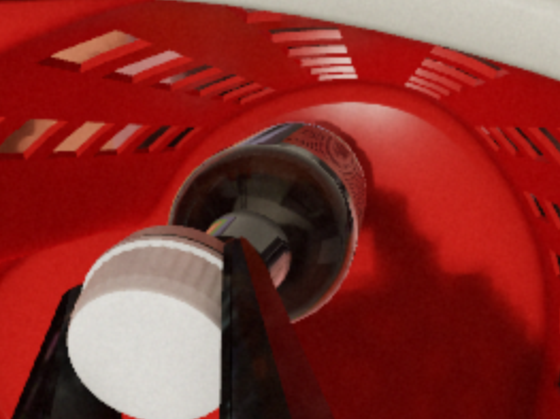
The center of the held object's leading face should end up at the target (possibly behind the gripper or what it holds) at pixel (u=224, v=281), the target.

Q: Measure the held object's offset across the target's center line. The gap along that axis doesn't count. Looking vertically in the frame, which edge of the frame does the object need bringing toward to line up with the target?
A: The bottom edge

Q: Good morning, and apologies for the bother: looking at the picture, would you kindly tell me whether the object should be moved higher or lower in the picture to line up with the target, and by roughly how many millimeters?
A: Lower, by 2.3 mm

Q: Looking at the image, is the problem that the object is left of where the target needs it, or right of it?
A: It's left of it.

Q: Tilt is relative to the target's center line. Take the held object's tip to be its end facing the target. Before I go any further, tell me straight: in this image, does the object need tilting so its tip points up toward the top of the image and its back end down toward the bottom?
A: No

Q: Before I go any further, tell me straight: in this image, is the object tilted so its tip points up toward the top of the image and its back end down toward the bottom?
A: Yes

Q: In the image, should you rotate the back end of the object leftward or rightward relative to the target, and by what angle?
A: Leftward, 3.2°

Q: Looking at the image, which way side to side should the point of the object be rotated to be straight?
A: Right

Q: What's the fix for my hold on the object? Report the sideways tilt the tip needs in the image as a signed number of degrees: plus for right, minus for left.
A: 3.2°
